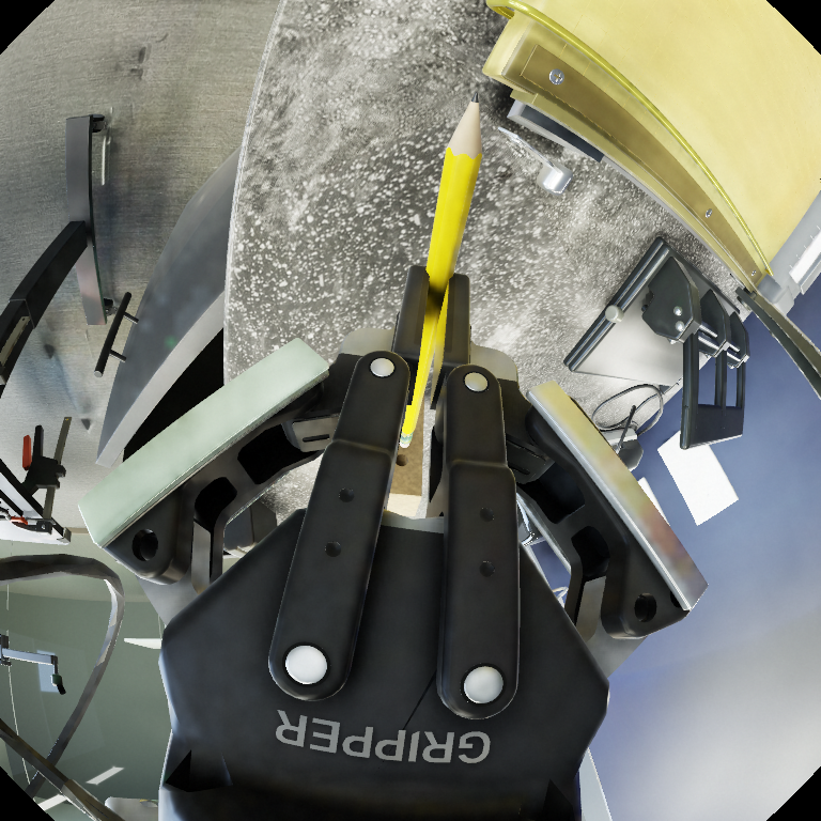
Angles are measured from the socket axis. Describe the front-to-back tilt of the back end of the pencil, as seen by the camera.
Leaning toward the camera

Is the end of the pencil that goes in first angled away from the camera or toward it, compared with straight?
away

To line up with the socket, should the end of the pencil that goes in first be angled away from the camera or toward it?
toward

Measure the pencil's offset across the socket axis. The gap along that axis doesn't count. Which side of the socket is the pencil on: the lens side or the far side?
the lens side

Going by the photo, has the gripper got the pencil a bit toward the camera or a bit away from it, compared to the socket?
A bit toward the camera, 3 mm.
